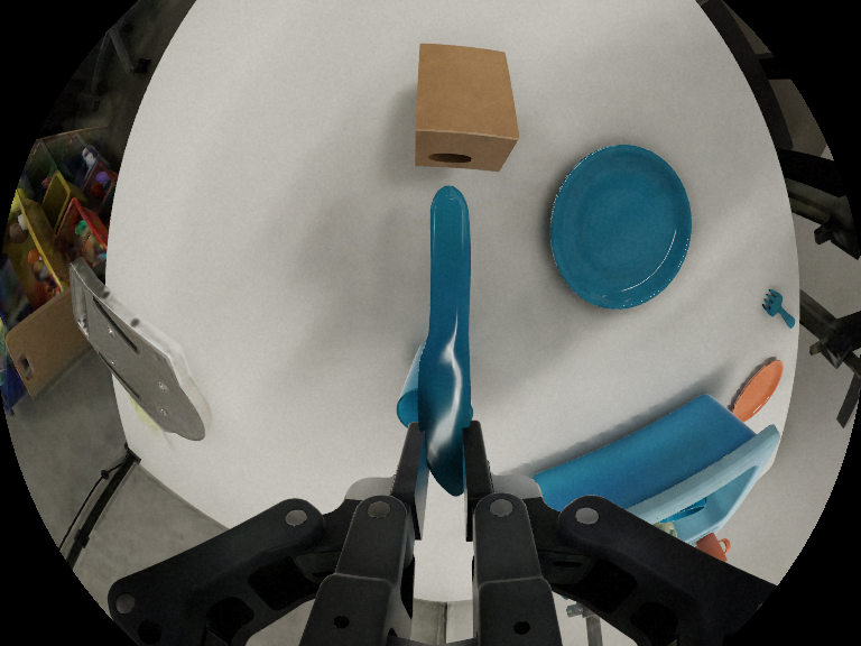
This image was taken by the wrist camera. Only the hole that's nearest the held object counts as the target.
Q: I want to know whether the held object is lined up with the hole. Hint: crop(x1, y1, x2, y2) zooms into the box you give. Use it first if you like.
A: crop(370, 110, 600, 340)
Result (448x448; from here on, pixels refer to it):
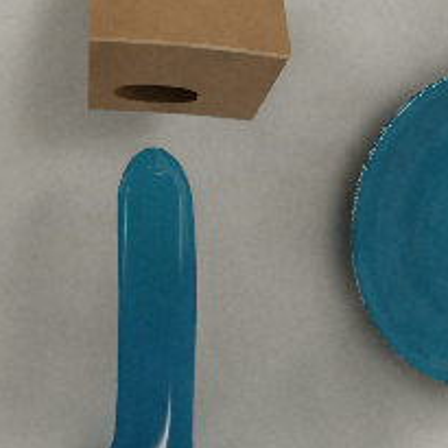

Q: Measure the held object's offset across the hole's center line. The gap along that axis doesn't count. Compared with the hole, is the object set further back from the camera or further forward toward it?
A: Further forward

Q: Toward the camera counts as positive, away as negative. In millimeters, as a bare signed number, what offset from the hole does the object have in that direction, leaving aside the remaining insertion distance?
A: 3.3

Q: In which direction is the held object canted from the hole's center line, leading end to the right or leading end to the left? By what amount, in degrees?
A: 0.4° left

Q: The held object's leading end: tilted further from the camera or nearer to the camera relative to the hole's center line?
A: Nearer

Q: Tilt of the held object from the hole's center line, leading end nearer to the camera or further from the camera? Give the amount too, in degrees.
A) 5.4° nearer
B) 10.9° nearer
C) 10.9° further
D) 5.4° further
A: A
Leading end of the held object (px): [154, 149]
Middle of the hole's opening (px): [156, 93]
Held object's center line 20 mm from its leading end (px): [155, 272]
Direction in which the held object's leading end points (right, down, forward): [0.00, -1.00, -0.10]
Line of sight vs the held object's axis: 69.5°
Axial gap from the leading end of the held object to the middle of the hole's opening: 12.6 mm
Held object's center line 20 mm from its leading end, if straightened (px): [154, 269]
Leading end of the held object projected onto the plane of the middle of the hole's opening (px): [153, 84]
